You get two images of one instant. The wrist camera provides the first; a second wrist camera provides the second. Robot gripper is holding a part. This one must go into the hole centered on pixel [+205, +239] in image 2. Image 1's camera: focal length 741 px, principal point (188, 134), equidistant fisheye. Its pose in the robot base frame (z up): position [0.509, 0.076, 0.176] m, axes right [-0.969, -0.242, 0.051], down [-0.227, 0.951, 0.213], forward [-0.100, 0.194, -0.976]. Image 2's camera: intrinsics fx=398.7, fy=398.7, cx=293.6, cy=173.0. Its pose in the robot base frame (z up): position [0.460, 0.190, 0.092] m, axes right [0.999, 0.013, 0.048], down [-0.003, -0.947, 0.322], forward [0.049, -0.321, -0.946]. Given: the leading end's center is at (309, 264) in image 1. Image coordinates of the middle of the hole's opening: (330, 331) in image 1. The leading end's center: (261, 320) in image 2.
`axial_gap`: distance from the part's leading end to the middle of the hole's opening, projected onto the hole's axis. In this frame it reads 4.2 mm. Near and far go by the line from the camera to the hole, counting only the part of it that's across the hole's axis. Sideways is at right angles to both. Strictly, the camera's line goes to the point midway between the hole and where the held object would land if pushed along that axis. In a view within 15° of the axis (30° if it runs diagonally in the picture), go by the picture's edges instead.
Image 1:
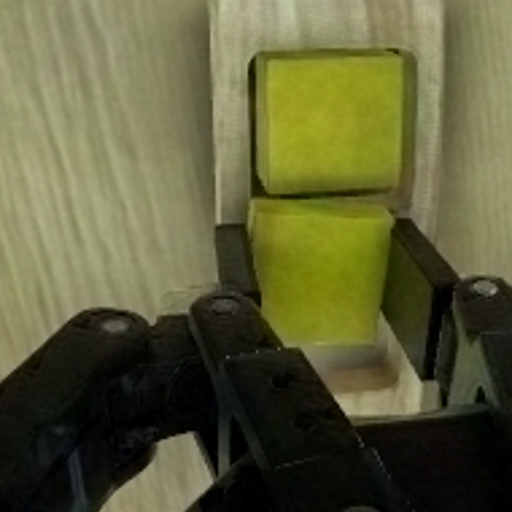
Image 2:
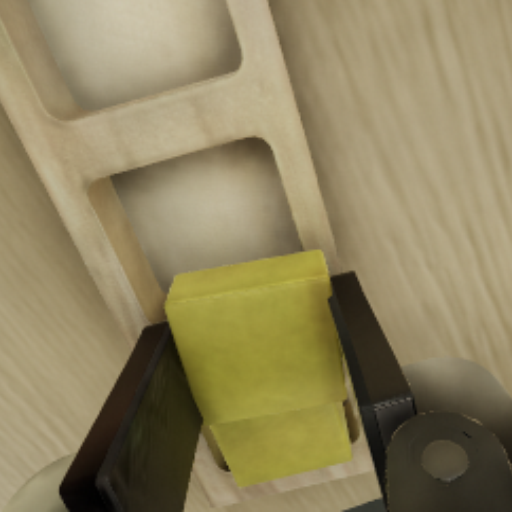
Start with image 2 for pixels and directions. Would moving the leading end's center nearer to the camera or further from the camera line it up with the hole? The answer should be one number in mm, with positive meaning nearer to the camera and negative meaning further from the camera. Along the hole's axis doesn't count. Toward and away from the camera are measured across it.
15.6
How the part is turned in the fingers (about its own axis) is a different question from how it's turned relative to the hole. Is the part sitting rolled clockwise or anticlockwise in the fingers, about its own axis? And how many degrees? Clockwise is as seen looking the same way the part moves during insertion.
Clockwise, 6°
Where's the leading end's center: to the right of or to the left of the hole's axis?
Right
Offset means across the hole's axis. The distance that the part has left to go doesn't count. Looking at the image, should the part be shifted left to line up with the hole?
Yes
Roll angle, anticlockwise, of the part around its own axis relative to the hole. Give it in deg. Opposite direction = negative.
-6
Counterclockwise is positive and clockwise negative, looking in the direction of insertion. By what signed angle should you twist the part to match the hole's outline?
+6°
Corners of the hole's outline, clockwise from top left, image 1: (252, 265), (410, 254), (399, 388), (252, 402)
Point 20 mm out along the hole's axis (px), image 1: (350, 371)
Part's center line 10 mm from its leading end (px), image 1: (318, 280)
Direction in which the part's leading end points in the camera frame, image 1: [-0.03, -0.21, 0.98]
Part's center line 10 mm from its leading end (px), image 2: (261, 354)
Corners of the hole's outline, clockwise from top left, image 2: (80, 183), (267, 131), (315, 289), (151, 332)
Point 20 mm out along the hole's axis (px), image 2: (185, 296)
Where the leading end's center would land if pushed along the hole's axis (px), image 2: (262, 308)
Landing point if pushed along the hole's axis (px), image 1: (306, 257)
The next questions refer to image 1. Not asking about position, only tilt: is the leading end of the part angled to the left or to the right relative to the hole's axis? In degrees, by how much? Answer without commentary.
Right, 1°
